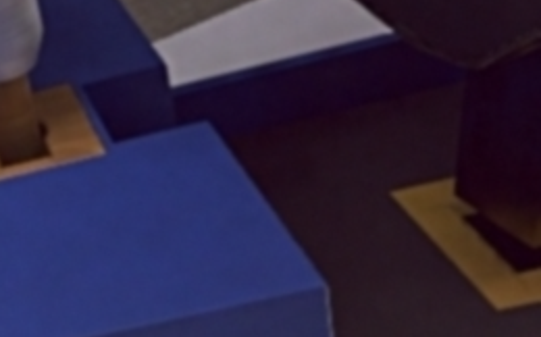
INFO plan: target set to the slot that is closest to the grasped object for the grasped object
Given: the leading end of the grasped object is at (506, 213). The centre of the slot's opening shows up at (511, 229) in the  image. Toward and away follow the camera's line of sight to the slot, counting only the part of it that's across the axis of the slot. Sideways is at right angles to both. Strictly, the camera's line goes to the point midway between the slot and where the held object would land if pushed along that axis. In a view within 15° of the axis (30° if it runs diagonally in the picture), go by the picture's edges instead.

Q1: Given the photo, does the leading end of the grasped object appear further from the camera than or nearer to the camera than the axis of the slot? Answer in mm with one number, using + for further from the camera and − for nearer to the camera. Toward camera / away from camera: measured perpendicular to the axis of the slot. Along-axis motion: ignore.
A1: -3.1
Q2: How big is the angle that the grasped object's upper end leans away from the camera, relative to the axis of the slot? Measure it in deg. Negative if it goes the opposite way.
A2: -8.2
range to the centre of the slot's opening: 17.6 cm
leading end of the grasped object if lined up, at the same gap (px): (511, 198)
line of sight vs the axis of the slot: 52.4 degrees
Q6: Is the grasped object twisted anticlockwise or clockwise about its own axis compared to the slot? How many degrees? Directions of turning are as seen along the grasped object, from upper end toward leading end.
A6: 18.4 degrees anticlockwise
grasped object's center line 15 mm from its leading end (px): (515, 123)
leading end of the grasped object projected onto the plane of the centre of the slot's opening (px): (507, 244)
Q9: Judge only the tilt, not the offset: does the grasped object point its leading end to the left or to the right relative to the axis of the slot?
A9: left
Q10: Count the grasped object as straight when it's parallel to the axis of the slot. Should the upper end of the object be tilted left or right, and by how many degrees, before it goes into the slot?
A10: Left, 4.1 degrees
